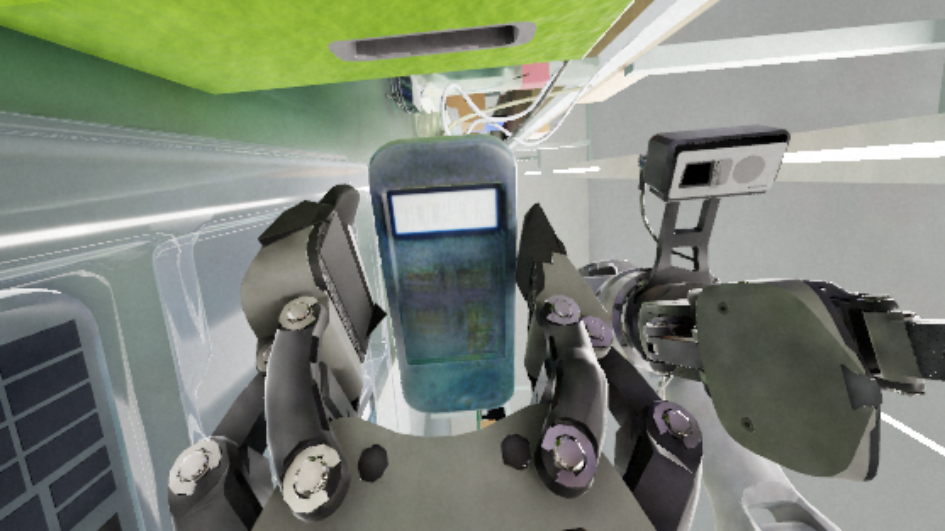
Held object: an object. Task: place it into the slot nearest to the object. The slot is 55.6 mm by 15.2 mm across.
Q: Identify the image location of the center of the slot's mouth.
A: (432,43)
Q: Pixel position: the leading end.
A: (439,136)
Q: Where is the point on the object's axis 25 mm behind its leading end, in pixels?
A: (444,205)
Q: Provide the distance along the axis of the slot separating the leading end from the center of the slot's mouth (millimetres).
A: 29.1
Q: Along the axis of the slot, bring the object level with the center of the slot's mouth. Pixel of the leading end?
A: (432,47)
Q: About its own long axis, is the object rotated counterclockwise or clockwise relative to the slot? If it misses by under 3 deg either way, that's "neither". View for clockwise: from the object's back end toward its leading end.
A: Clockwise
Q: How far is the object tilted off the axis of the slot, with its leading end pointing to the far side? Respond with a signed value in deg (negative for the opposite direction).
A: -14
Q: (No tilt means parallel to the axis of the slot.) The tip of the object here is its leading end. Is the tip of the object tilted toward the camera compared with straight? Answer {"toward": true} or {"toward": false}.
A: {"toward": true}
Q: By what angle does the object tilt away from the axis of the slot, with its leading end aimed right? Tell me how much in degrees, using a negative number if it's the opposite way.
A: 0
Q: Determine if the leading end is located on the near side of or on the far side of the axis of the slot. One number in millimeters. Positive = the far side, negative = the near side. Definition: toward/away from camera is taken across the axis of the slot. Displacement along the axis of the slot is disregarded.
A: 3.1
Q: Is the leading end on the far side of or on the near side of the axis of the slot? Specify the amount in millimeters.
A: 3.1 mm to the far side
